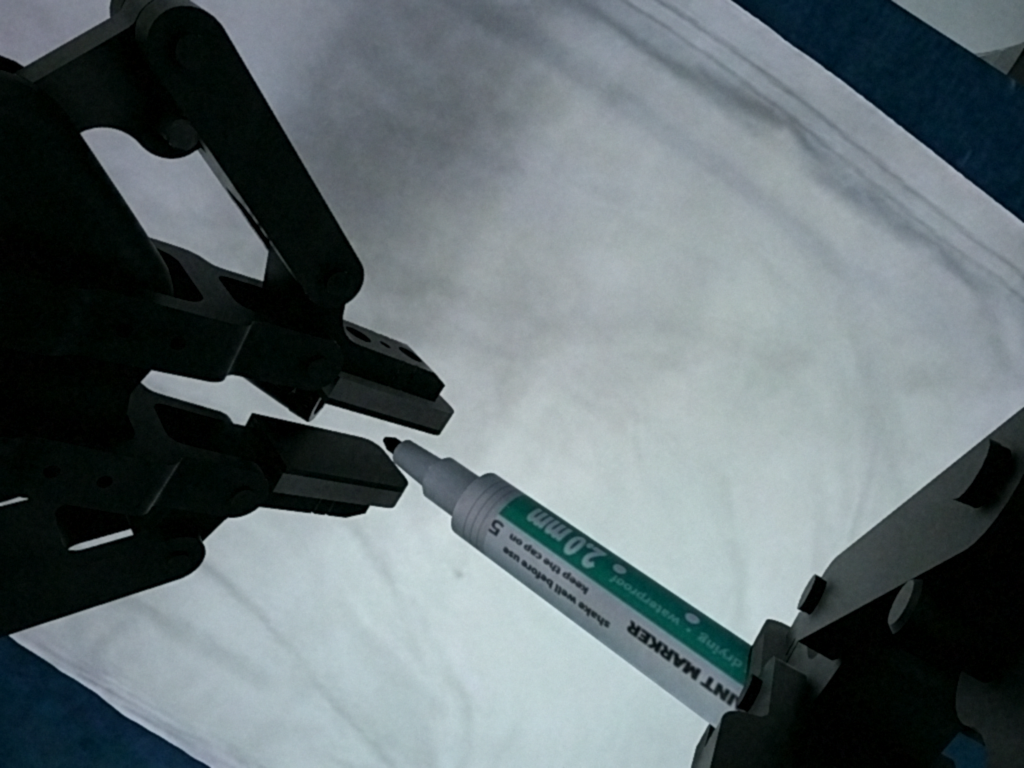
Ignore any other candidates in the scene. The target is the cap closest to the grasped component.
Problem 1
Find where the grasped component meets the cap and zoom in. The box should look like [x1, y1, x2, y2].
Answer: [270, 310, 470, 510]
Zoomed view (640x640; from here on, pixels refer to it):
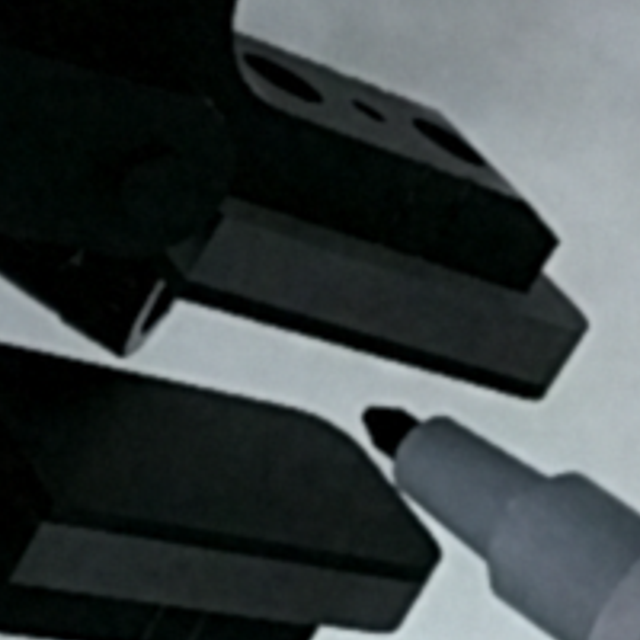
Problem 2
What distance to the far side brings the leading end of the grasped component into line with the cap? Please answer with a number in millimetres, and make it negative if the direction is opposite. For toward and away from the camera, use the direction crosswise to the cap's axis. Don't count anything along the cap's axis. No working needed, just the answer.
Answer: 0.0
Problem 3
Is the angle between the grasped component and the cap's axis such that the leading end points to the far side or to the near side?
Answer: Far side
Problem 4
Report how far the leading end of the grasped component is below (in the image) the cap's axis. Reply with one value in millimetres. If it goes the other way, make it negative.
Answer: 1.7
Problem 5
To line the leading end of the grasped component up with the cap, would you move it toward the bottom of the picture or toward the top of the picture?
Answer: Up
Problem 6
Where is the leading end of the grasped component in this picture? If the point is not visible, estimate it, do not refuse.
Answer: (367, 413)
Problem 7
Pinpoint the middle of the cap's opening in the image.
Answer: (182, 272)
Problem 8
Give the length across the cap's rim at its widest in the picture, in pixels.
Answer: 150
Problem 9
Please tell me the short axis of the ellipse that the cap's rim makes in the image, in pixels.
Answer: 20
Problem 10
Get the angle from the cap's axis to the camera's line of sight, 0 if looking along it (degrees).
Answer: 82.5
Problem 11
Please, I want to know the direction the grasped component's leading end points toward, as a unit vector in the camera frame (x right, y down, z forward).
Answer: [-0.75, -0.44, 0.50]
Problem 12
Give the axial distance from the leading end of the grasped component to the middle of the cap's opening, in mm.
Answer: 18.1
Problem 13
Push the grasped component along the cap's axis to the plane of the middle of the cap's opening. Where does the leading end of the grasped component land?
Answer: (170, 290)
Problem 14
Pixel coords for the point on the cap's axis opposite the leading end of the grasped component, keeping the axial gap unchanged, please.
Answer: (379, 394)
